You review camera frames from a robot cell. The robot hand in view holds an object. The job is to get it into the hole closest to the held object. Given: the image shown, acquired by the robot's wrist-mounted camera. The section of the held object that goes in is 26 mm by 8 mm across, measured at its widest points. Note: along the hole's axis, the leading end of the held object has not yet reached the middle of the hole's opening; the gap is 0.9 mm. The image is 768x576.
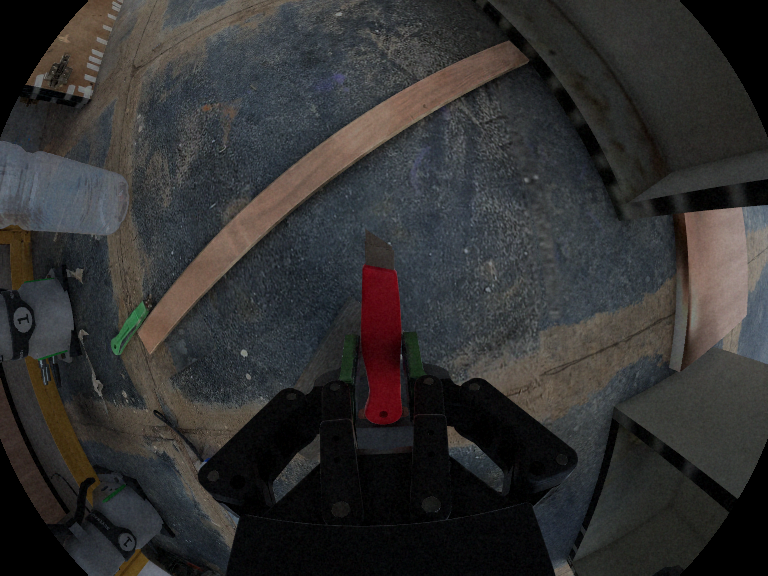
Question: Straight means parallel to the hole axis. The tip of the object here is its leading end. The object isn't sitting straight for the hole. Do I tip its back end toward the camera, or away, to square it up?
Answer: Away
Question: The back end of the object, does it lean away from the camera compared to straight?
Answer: No
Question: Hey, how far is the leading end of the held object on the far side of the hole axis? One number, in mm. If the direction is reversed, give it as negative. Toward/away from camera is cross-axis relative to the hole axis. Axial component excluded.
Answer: -14.5
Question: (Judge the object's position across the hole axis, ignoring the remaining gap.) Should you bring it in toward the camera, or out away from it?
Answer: Out away from it
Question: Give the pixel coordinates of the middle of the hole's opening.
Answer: x=383, y=412
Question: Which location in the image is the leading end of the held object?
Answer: x=383, y=421
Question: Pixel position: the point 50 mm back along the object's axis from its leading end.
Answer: x=381, y=374
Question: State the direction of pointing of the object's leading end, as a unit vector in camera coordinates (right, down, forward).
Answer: [0.02, 0.88, 0.47]
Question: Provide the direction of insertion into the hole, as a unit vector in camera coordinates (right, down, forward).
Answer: [0.06, 0.99, 0.08]
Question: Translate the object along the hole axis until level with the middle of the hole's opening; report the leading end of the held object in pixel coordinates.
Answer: x=383, y=422
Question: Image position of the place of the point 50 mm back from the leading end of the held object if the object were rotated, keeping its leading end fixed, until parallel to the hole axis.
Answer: x=379, y=357
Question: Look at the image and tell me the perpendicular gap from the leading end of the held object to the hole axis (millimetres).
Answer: 14.5 mm
